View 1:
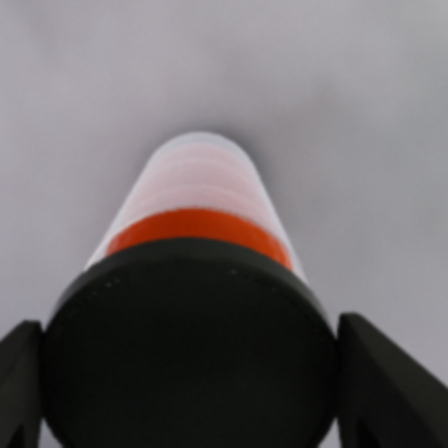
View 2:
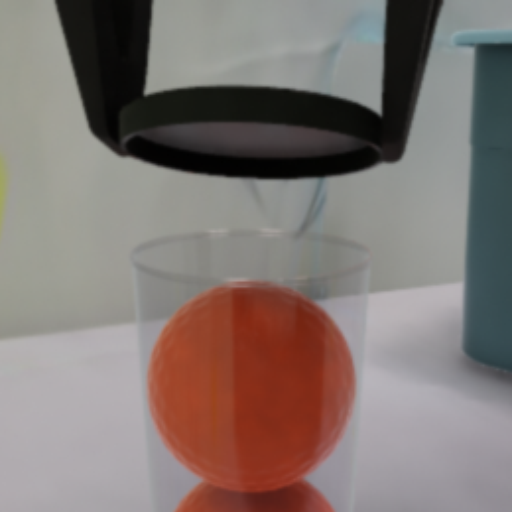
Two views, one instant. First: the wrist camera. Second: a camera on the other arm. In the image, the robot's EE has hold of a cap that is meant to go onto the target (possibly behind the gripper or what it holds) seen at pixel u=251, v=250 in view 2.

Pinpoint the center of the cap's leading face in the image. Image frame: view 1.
(188, 366)
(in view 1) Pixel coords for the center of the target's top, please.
(193, 328)
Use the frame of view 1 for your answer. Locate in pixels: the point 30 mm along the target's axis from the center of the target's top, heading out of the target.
(189, 411)
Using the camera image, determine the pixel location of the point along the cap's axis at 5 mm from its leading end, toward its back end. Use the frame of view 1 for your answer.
(188, 389)
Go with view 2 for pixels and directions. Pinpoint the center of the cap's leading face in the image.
(253, 155)
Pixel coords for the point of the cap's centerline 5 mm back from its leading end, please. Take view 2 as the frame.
(254, 125)
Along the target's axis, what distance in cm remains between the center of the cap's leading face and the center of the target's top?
1.67 cm
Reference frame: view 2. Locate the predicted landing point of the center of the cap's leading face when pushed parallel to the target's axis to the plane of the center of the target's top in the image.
(253, 251)
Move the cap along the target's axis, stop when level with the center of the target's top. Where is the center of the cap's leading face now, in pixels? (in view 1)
(190, 326)
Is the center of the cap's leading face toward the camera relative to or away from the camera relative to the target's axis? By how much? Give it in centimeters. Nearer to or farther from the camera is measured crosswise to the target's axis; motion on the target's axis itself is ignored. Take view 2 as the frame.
toward, 0.05 cm
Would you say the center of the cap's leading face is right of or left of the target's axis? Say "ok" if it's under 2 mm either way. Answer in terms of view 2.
ok
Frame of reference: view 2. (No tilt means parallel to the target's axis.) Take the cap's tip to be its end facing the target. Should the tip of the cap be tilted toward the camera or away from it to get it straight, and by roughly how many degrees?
Away from the camera, 16°
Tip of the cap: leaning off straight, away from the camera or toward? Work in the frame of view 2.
Toward
